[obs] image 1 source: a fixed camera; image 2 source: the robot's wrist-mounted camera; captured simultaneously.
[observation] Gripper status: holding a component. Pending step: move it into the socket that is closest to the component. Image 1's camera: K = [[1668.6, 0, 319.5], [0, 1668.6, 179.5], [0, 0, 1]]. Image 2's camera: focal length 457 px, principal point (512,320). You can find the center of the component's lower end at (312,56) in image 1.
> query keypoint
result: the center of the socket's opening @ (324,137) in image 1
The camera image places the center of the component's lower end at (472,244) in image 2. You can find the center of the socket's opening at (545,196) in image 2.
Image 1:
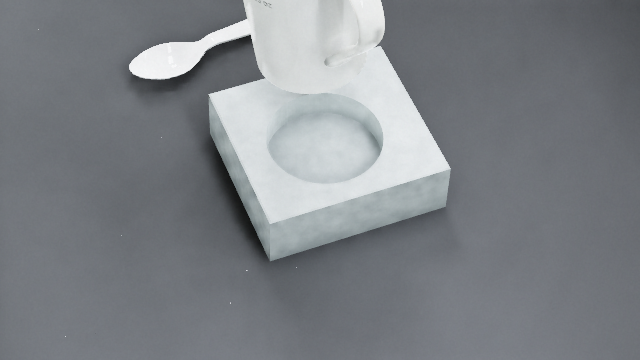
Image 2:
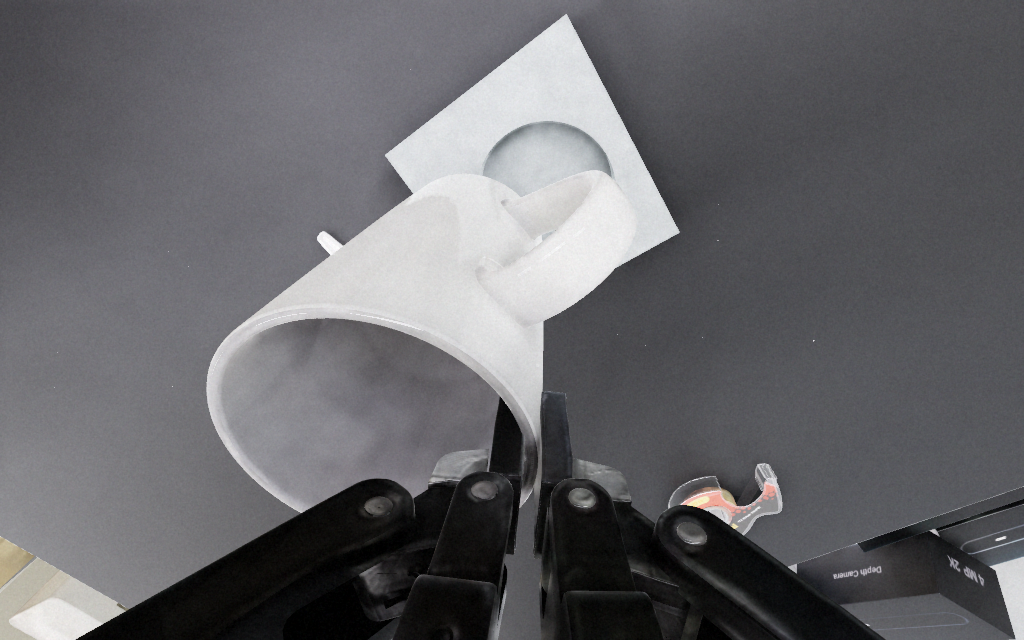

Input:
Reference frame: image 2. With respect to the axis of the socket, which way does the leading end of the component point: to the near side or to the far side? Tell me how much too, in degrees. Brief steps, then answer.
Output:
Leading end at (472,244)
50 mm back along its center line: (446,295)
If it were straight, that would be at (452,285)
The difference has a component of 11.3 px to the far side
At about 2.28 px/mm, that's 11.3 / 2.28 = 5.0 mm
Its tail end leans asin(5.0 / 50) = 6° that way, so its leading end points to the near side
So: near side, 6°
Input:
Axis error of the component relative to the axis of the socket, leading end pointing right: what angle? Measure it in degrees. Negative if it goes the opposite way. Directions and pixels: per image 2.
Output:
1
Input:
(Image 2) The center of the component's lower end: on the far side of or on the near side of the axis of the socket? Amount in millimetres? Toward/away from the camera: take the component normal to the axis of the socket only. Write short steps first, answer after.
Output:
Image 2: leading end at (472,244), socket at (545,196)
Image 1: leading end at (312,56), socket at (324,137)
Let g be the gap along the axis, d the offset away from image 2's camera, and s the offset to the right in image 2
s ≈ -28.7 mm
In image 2 it looks 24.0 mm out along the axis: 0.22 g + 0.94 d + 0.25 s = 24.0
In image 1 it looks 50.0 mm out along the axis: 0.64 g + 0.34 d - 0.69 s = 50.0
Solving: g = 33.8 mm, d = 25.3 mm
So: far side, 25.3 mm
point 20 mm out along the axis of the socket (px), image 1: (325,116)
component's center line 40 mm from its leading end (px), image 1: (308,7)
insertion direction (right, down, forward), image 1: [-0.02, 0.62, 0.79]
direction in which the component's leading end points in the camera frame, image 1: [0.05, 0.67, 0.74]
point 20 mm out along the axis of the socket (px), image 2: (545,205)
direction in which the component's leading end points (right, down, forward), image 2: [0.13, -0.54, 0.83]
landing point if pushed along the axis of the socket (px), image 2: (481,224)
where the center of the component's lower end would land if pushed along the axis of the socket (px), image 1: (311,92)
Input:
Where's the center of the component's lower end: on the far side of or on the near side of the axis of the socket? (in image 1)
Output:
far side
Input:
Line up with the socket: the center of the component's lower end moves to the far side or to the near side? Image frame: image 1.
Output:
near side
